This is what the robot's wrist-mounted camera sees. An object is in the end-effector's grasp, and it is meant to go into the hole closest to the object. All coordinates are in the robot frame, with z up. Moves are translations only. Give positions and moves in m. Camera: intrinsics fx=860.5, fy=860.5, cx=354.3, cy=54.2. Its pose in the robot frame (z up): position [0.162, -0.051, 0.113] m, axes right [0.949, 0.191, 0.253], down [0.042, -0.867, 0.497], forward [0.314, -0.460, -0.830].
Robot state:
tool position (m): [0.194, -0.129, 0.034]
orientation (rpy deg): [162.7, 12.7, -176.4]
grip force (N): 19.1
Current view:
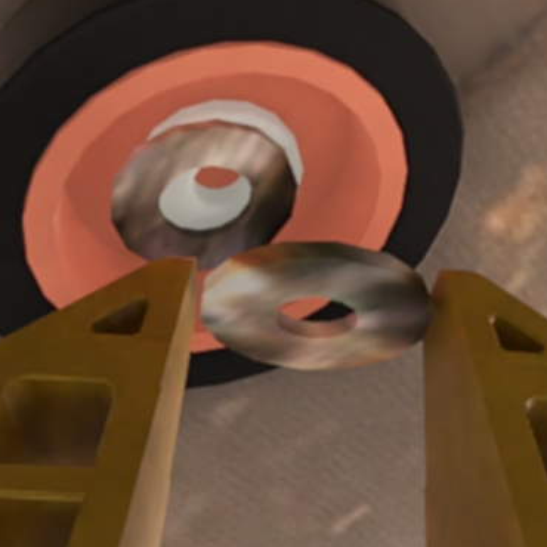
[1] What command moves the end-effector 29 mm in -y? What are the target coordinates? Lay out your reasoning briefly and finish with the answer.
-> Now at [0.194, -0.129, 0.034]
Move by [0.000, -0.029, 0.000]
x: 0.194 + 0.000 = 0.194
y: -0.129 - 0.029 = -0.158
z: 0.034 + 0.000 = 0.034
Answer: [0.194, -0.158, 0.034]
